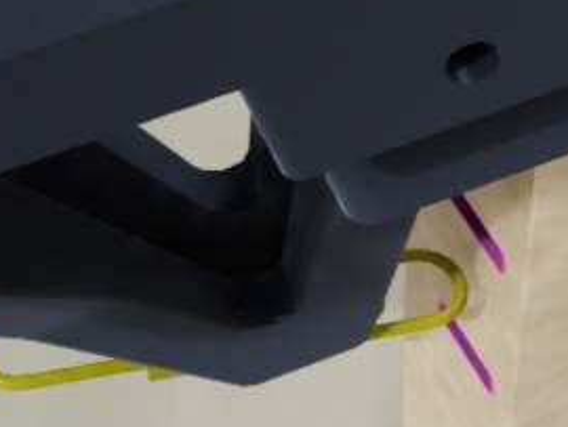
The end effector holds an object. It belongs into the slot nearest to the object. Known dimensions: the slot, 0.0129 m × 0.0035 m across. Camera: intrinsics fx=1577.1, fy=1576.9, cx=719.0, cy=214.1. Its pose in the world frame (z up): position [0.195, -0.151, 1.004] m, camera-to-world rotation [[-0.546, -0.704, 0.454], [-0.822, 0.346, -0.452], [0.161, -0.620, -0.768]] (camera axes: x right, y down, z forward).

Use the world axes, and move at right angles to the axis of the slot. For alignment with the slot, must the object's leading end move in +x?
yes

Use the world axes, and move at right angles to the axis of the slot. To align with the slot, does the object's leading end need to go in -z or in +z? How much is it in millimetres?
7 mm +z

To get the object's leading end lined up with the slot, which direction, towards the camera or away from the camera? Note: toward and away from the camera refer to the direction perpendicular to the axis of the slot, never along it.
towards

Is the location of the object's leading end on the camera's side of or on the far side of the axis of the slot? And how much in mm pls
4 mm to the far side

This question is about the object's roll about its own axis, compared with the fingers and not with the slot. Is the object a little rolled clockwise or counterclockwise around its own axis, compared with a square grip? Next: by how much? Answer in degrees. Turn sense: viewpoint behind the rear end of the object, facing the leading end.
2.1 degrees counterclockwise

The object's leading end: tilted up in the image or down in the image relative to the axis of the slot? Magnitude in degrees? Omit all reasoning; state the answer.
12.0 degrees down

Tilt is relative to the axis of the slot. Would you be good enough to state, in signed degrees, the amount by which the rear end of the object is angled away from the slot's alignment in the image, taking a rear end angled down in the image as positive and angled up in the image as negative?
-12.0°

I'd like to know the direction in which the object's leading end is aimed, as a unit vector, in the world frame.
[-0.18, -0.98, -0.11]

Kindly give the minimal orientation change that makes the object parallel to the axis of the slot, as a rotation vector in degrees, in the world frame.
[-6, 0, 10]
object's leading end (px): [466, 280]
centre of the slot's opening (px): [473, 221]
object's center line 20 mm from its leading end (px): [285, 311]
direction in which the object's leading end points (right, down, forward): [0.88, -0.15, 0.45]
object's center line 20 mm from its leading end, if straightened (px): [296, 349]
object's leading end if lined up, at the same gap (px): [457, 227]
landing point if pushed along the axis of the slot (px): [481, 273]
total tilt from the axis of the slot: 12.0 degrees
